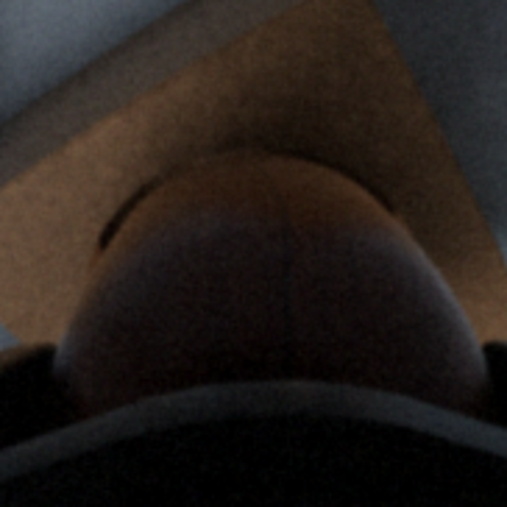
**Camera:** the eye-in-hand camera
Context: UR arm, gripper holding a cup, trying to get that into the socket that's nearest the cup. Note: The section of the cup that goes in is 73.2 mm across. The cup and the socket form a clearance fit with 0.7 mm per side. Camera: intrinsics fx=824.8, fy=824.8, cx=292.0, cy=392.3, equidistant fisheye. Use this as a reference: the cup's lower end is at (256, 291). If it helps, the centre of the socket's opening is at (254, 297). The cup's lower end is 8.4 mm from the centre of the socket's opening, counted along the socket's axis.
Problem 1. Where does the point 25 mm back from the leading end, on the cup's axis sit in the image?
(263, 365)
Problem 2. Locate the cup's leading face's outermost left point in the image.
(107, 308)
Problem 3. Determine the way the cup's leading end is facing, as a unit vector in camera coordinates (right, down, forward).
[-0.08, -0.64, 0.76]
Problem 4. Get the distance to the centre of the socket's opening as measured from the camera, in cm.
18.5 cm
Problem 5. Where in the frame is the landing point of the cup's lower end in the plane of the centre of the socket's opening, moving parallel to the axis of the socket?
(254, 268)
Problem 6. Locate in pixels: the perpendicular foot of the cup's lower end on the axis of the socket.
(256, 320)
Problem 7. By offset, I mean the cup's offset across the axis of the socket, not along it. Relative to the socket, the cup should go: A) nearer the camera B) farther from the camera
B
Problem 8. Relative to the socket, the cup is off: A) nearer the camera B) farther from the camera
A
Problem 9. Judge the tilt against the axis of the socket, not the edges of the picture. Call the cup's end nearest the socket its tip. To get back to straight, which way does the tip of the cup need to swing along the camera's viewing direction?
Toward the camera
